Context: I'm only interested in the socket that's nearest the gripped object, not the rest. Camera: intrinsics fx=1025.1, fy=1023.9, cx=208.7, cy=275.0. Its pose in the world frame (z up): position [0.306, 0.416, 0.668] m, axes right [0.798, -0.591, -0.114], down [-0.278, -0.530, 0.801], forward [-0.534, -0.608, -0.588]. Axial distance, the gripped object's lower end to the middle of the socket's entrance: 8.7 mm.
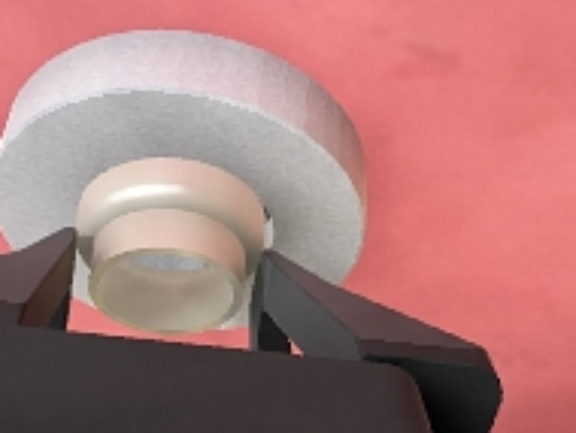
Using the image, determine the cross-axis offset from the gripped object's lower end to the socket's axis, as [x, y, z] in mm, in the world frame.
[-8.4, -10.0, 0.0]

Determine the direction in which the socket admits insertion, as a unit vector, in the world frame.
[0.00, 0.00, -1.00]

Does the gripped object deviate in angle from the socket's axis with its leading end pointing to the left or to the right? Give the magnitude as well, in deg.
Left, 4 deg

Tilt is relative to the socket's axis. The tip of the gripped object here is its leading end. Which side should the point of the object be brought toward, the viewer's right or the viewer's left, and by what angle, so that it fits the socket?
The viewer's right, 4°

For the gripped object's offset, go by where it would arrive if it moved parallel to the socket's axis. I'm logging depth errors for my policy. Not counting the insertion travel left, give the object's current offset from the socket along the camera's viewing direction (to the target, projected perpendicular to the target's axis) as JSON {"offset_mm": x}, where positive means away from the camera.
{"offset_mm": -13.0}

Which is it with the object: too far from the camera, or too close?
Too close to the camera, 13.0 mm.

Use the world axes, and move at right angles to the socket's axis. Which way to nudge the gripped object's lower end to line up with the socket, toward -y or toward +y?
-y

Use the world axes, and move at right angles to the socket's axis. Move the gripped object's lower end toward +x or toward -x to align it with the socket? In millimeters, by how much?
-x, 8.4 mm

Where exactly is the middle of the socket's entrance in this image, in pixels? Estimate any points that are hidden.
[175, 227]

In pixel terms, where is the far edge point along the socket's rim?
[165, 283]

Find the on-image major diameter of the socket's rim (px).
197 px

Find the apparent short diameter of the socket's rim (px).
122 px

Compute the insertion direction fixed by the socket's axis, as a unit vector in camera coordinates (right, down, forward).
[0.11, -0.80, 0.59]

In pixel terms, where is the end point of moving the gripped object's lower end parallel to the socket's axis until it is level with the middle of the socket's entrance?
[177, 188]
